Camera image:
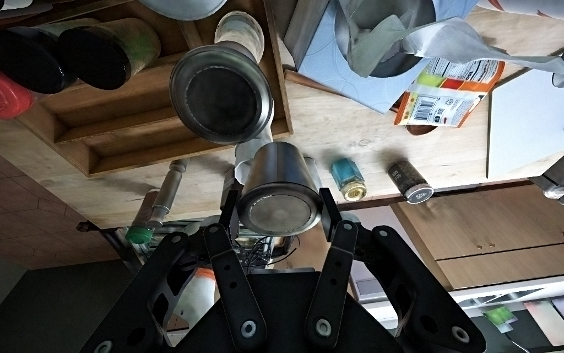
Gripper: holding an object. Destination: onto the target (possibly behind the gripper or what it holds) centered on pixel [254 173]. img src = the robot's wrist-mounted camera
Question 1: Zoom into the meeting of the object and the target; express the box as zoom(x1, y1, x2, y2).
zoom(220, 80, 400, 260)
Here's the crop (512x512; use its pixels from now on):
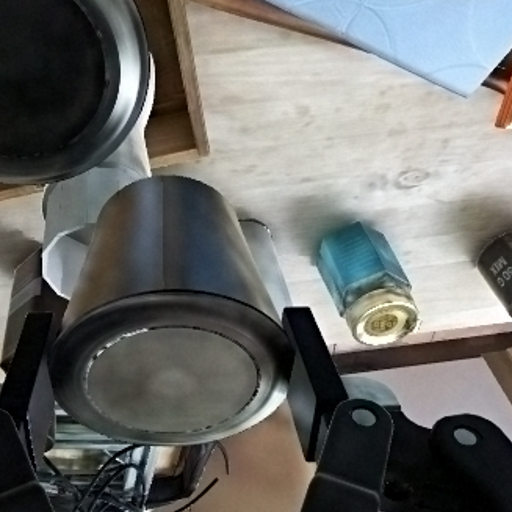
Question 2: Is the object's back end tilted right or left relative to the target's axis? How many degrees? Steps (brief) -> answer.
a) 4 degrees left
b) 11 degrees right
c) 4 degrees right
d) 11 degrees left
Leading end at (167, 235)
50 mm back along its center line: (170, 352)
If it were straight, that would be at (182, 355)
The difference has a component of 11.7 px left
At about 3.67 px/mm, that's 11.7 / 3.67 = 3.2 mm
Its back end leans asin(3.2 / 50) = 4° that way, so its leading end points right
So: a
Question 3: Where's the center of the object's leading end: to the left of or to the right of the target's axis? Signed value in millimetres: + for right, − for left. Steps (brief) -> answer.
Leading end at (167, 235), target at (100, 267)
Gap along the axis ≈ 8.5 mm
Pushed straight on, it lands at (165, 219)
Its miss has a component of 67.6 px right
Scale that way ≈ 2.82 px/mm
Offset = 67.6 / 2.82 = 24.0 mm
So: 24.0
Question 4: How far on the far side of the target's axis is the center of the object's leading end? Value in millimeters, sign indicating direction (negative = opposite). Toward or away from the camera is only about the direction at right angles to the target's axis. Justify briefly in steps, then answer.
Leading end at (167, 235), target at (100, 267)
Gap along the axis ≈ 8.5 mm
Pushed straight on, it lands at (165, 219)
Its miss has a component of 44.7 px to the near side
Scale that way ≈ 2.12 px/mm
Offset = 44.7 / 2.12 = 21.1 mm
So: -21.1
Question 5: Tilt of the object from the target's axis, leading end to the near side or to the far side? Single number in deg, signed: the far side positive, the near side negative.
1
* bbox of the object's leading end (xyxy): [95, 173, 239, 287]
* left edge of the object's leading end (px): (94, 236)
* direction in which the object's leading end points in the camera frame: [-0.03, -0.68, 0.73]
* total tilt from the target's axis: 4 degrees
